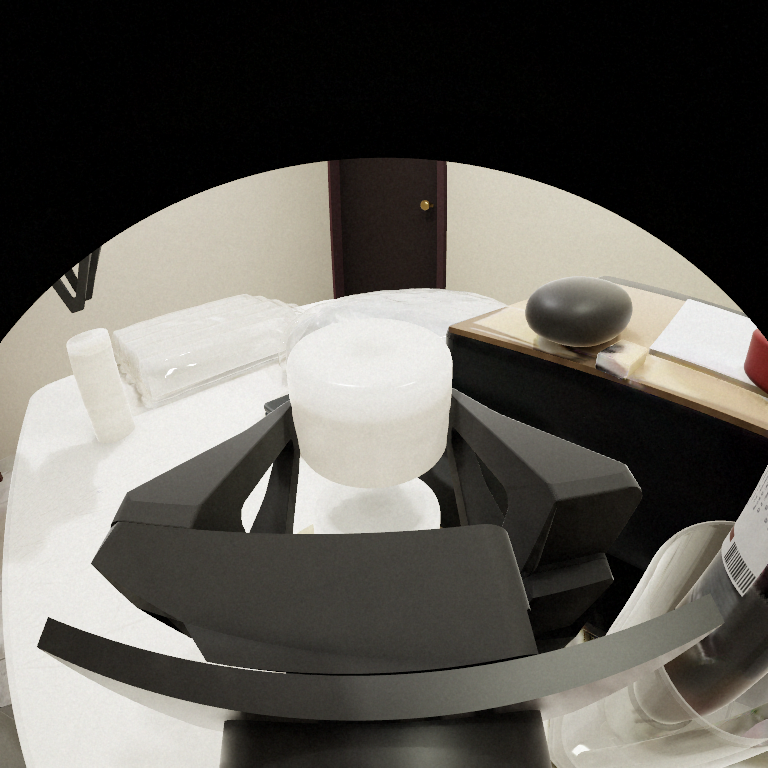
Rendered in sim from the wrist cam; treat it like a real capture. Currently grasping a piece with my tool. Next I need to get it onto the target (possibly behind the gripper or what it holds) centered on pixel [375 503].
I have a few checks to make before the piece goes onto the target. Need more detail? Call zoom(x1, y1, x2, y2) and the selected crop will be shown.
zoom(200, 220, 570, 590)
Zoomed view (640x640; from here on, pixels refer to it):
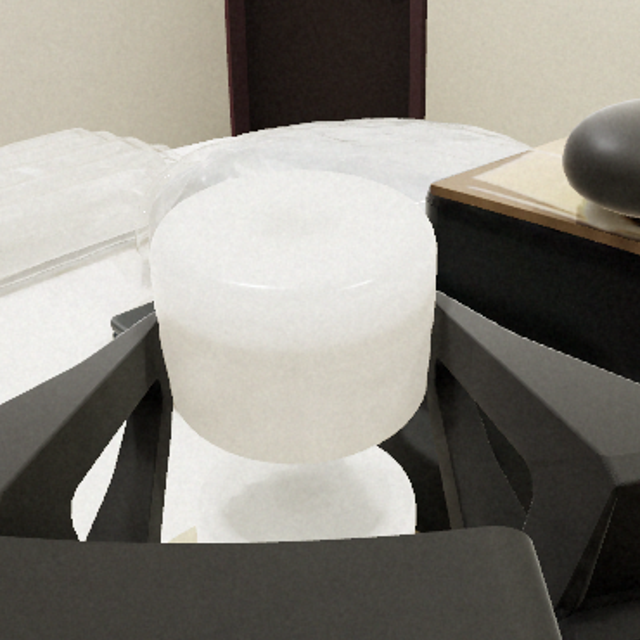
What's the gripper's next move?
Swing the piece's top 7° away from the camera, pivoting on its lower end. Move the piece 2.6 mm toward the camera. Then slide it straight on.
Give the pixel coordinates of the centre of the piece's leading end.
[298, 368]
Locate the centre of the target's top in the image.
[304, 490]
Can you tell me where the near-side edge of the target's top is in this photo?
[308, 572]
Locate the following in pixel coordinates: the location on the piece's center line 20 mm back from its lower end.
[294, 287]
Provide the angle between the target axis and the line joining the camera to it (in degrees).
46°
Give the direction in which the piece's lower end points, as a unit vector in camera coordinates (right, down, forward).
[0.02, 0.84, 0.54]
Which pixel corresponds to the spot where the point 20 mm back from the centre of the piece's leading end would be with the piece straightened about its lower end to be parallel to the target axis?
[295, 282]
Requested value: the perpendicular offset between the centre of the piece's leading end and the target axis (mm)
2.6 mm
